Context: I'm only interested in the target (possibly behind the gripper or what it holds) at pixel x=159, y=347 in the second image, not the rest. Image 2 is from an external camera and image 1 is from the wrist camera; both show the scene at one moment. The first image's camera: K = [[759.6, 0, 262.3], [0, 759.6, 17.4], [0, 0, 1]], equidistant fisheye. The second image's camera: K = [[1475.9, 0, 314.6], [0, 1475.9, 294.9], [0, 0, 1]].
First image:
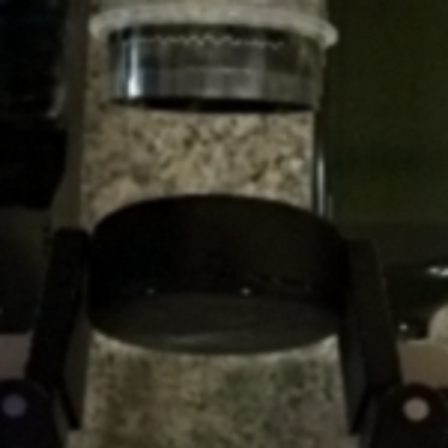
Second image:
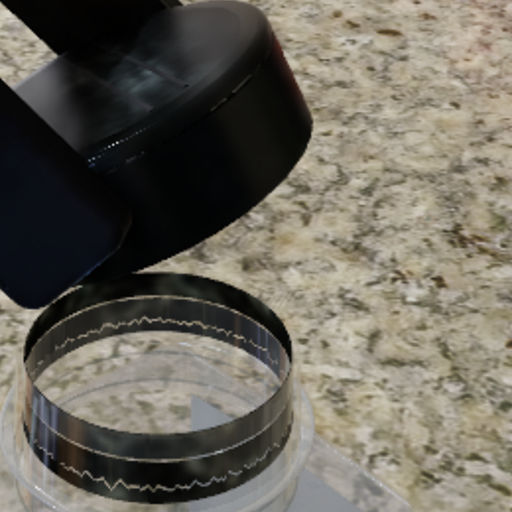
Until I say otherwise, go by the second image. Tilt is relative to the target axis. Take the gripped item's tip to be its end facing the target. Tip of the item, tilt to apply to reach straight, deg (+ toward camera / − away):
-7°
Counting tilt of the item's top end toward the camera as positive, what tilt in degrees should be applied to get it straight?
7°
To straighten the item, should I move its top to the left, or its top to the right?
Top to the right
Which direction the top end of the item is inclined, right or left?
It is inclined to the left.
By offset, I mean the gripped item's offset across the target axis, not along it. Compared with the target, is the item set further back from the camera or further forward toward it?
Further back
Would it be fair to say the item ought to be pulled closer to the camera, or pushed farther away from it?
pulled
